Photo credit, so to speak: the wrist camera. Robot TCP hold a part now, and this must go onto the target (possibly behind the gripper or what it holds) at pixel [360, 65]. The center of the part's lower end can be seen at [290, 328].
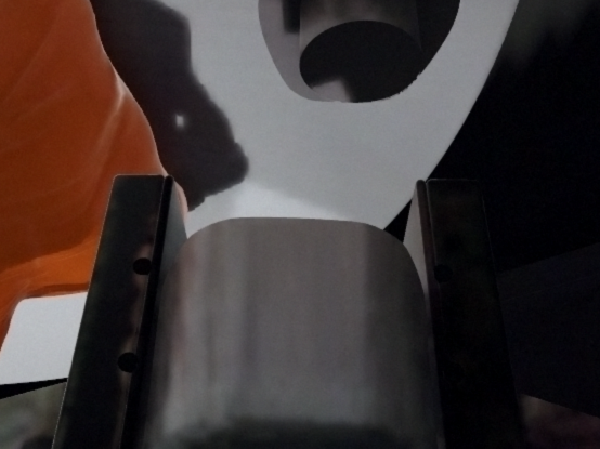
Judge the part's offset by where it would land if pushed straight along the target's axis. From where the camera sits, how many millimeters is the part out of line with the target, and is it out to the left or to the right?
9.5 mm, to the left

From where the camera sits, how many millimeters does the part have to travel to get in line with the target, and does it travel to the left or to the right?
9.5 mm, to the right

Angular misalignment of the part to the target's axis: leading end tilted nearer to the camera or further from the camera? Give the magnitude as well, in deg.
5 degrees further

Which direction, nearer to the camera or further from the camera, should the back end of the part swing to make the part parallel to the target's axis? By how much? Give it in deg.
5 degrees further

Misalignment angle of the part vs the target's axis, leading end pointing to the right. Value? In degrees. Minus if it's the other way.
0

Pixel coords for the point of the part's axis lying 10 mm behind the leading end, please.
[289, 410]

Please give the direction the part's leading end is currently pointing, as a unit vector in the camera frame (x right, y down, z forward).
[0.04, -0.79, 0.61]

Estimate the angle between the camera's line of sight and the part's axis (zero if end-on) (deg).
63

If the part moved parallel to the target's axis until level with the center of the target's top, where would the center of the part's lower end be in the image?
[296, 66]

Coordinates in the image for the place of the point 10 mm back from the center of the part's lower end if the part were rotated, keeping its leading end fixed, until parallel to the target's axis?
[288, 413]

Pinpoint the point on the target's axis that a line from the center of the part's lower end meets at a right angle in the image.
[371, 329]
